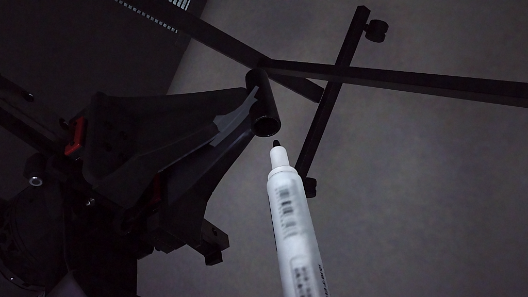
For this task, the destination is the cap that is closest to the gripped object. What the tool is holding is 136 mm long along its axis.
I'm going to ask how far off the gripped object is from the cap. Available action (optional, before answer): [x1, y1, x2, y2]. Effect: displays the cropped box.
[240, 120, 340, 220]
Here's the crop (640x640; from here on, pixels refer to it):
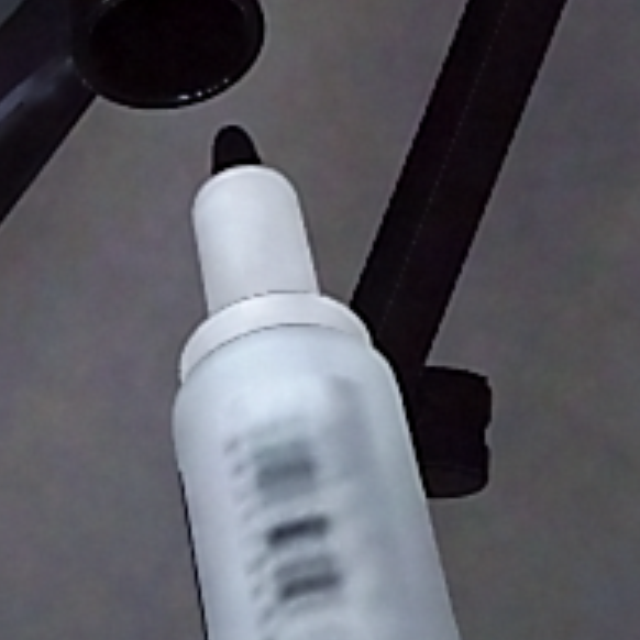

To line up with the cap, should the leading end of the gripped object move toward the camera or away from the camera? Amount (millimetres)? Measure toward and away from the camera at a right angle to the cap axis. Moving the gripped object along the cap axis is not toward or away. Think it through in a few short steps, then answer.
Leading end at [229, 130], cap at [169, 44]
Gap along the axis ≈ 7.2 mm
Pushed straight in, it lands at [213, 59]
Its miss has a component of 24.1 px away from the camera
Scale that way ≈ 9.5 px/mm
Offset = 24.1 / 9.5 = 2.5 mm
Answer: 2.5 mm toward

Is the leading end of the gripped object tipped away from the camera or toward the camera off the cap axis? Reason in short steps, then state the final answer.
If it were straight, the gripped object would be seen about 48° from end-on
It's seen about 43° from end-on
Its tail end leans 48 - 43 = 5° toward the camera, so its leading end points away from the camera
Answer: away

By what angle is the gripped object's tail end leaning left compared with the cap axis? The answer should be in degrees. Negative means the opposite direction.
1

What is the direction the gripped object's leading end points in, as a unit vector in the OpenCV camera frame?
[-0.12, -0.68, 0.73]

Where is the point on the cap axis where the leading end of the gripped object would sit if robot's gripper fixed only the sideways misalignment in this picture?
[183, 115]

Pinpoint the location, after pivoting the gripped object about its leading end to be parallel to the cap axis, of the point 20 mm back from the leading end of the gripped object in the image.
[277, 346]
